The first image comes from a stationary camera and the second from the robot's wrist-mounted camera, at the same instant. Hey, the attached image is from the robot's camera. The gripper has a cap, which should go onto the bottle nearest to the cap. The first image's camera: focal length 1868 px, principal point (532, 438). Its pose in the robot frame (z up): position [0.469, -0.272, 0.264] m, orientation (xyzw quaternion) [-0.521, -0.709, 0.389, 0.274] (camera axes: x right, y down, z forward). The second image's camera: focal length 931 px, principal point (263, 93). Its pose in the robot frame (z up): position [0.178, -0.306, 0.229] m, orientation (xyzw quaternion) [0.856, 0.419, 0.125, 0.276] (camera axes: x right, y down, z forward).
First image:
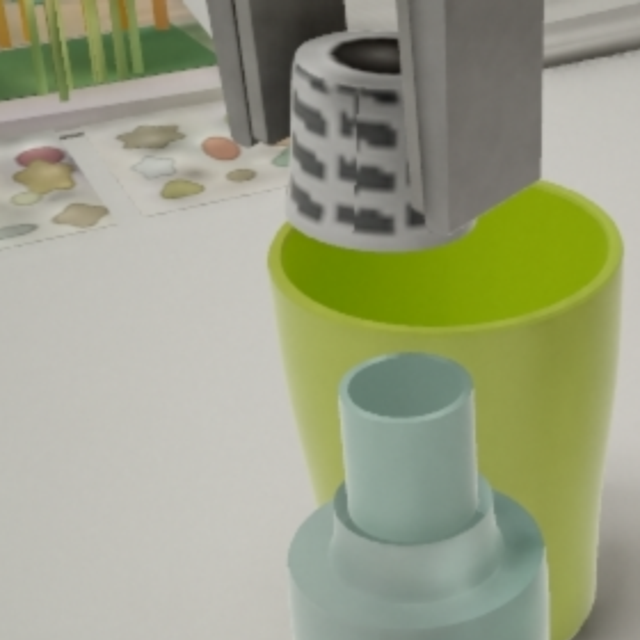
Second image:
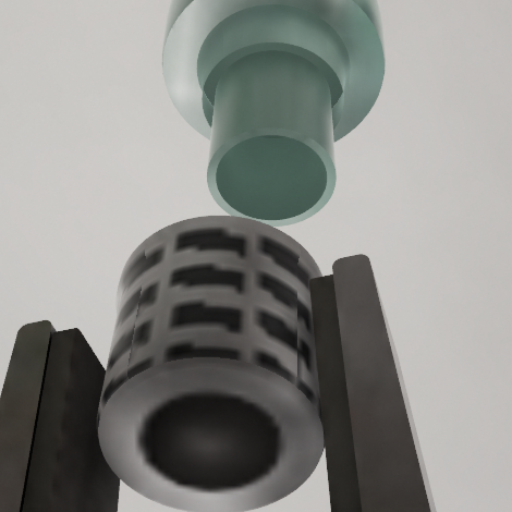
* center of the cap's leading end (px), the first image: (380, 212)
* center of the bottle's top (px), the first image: (405, 386)
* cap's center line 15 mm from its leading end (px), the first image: (384, 112)
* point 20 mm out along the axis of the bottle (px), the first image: (398, 266)
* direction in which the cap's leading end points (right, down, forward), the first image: [-0.07, 0.87, 0.50]
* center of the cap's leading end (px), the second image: (222, 299)
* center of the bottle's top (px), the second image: (271, 179)
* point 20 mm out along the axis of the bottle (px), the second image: (269, 274)
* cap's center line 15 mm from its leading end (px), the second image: (215, 386)
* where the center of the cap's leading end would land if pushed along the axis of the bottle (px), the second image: (231, 173)
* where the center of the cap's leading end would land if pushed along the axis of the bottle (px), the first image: (391, 366)

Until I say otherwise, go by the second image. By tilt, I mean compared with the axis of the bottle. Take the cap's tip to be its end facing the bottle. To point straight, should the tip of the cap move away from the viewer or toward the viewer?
toward

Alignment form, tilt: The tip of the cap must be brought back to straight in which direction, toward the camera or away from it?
The tip must be brought back 6.2° toward the camera.

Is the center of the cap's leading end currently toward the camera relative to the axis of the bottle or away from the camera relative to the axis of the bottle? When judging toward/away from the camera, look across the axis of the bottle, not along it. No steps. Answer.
toward

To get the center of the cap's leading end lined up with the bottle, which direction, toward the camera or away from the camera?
away
